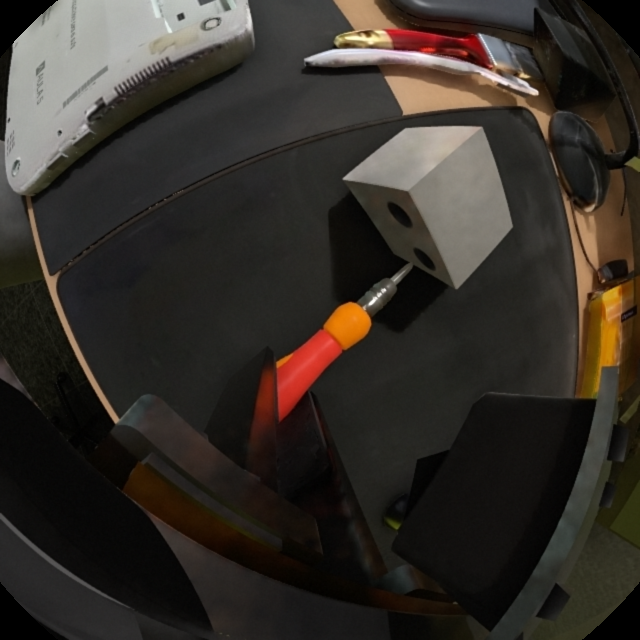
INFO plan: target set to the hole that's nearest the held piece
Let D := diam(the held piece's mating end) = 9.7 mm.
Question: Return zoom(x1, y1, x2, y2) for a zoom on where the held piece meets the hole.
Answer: zoom(350, 220, 470, 340)
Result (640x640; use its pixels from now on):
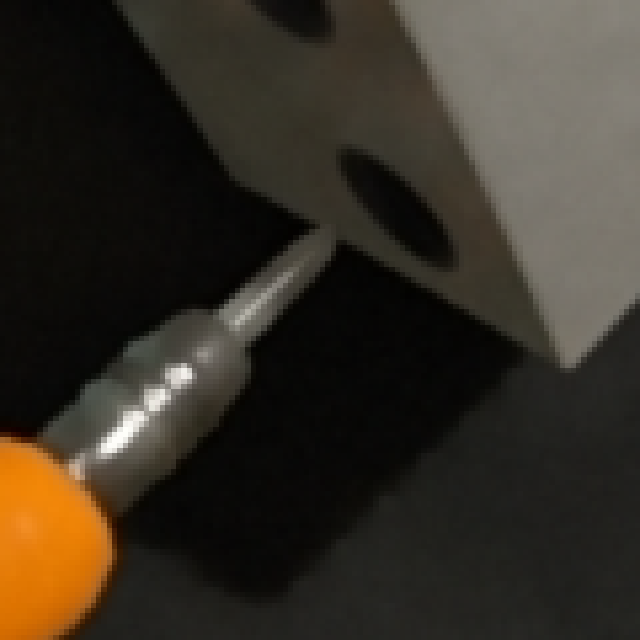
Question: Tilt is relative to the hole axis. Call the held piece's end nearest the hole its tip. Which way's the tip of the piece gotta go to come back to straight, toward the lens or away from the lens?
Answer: Toward
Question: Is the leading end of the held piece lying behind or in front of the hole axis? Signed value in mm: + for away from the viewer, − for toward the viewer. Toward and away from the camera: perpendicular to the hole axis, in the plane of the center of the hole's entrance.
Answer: -2
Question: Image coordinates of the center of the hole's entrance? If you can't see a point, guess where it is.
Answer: [397, 209]
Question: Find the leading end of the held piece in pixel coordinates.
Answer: [338, 226]
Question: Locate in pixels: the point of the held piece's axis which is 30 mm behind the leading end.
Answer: [105, 451]
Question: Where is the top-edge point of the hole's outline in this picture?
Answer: [343, 154]
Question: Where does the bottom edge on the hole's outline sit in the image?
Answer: [449, 265]
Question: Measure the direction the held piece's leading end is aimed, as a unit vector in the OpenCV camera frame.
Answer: [0.73, -0.67, 0.13]
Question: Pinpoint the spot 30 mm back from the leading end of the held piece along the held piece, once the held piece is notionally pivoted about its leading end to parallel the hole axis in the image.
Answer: [95, 461]
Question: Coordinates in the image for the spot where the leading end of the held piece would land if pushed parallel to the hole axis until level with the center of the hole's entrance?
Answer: [381, 183]
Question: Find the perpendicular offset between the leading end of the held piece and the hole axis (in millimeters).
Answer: 3 mm
